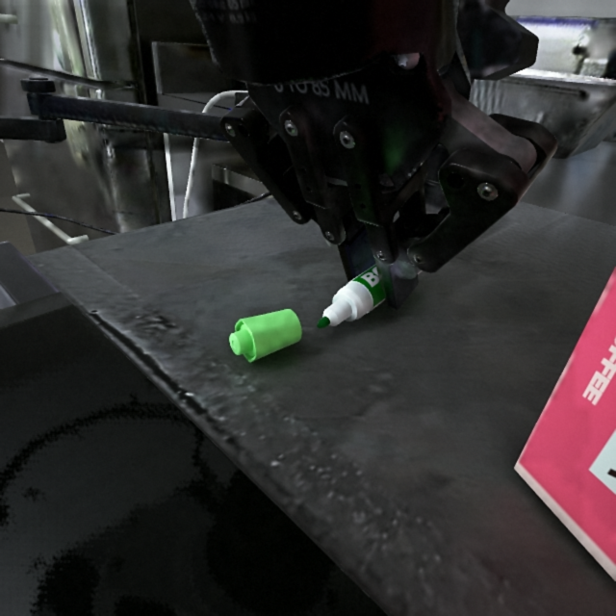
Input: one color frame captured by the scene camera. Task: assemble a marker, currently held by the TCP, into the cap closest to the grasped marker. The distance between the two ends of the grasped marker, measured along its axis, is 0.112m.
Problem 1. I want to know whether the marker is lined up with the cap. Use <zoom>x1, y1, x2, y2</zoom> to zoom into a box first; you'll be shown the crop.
<zoom>260, 280, 390, 410</zoom>
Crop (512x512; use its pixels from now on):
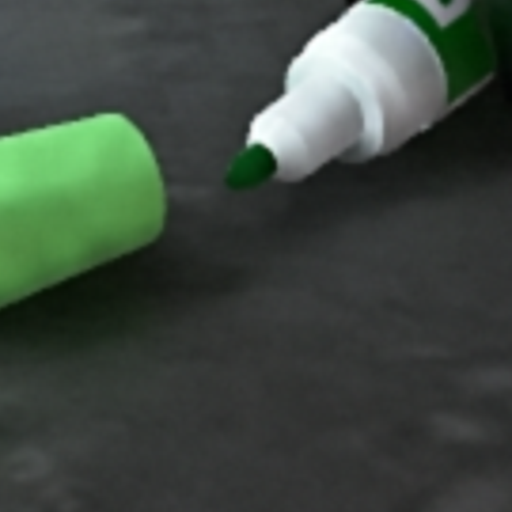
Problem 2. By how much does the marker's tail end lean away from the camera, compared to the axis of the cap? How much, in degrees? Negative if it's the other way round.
5
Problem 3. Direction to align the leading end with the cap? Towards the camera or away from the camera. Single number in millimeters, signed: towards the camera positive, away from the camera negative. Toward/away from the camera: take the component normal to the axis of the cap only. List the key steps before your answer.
Leading end at [229, 183], cap at [127, 178]
Gap along the axis ≈ 12.3 mm
Pushed straight in, it lands at [140, 214]
Its miss has a component of 1.1 px towards the camera
Scale that way ≈ 4.23 px/mm
Offset = 1.1 / 4.23 = 0.3 mm
So: -0.3
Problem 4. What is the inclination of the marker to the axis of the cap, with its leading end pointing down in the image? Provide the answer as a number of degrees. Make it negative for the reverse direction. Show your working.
Leading end at [229, 183]
30 mm back along its center line: [387, 69]
If it were straight, that would be at [424, 116]
The difference has a component of 56.4 px up in the image
At about 8.01 px/mm, that's 56.4 / 8.01 = 7.0 mm
Its tail end leans asin(7.0 / 30) = 13° that way, so its leading end points down in the image
So: 13
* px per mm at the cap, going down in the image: 9.0
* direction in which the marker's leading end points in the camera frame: [-0.68, 0.45, -0.58]
